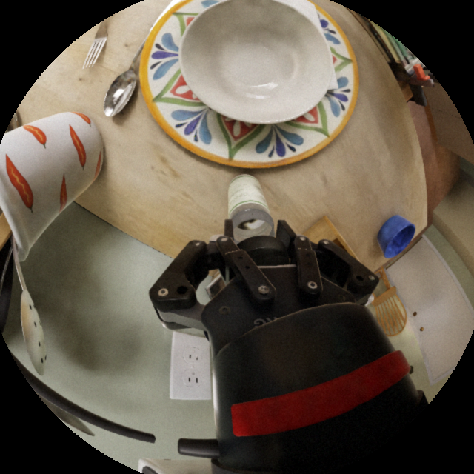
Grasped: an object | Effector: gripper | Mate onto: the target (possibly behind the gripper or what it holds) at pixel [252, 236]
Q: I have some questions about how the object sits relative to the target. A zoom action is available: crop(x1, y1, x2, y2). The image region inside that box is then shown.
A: crop(220, 190, 320, 290)
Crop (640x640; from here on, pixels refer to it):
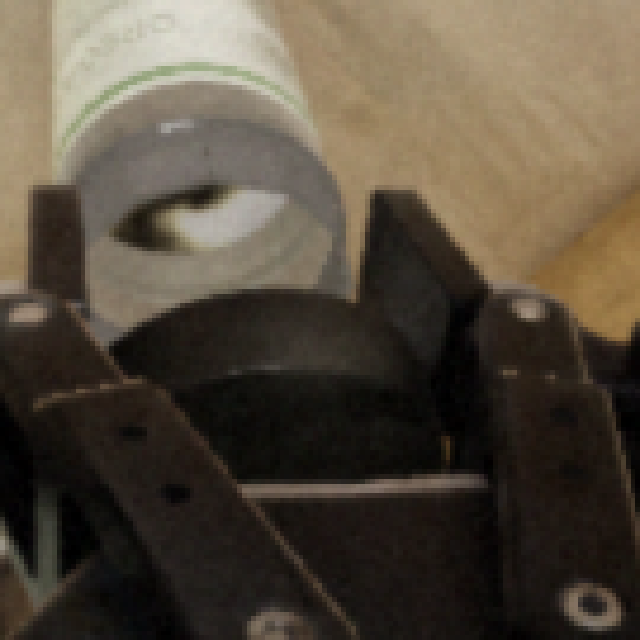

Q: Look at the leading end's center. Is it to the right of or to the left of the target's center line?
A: Right

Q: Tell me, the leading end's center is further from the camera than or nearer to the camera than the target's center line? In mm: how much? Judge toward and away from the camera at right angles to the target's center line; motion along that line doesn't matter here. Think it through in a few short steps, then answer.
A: Leading end at (249, 420), target at (210, 296)
Gap along the axis ≈ 21.6 mm
Pushed straight on, it lands at (228, 316)
Its miss has a component of 23.1 px further from the camera
Scale that way ≈ 4.87 px/mm
Offset = 23.1 / 4.87 = 4.7 mm
Answer: 4.7 mm further

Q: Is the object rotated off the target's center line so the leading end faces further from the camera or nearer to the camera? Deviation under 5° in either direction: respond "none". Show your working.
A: Leading end at (249, 420)
10 mm back along its center line: (259, 477)
If it were straight, that would be at (259, 475)
The difference has a component of 1.3 px further from the camera
At about 4.67 px/mm, that's 1.3 / 4.67 = 0.3 mm
Its rear end leans asin(0.3 / 10) = 2° that way, so its leading end points nearer to the camera
Answer: none

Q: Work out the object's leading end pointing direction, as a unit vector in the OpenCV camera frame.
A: [-0.06, -0.68, 0.73]
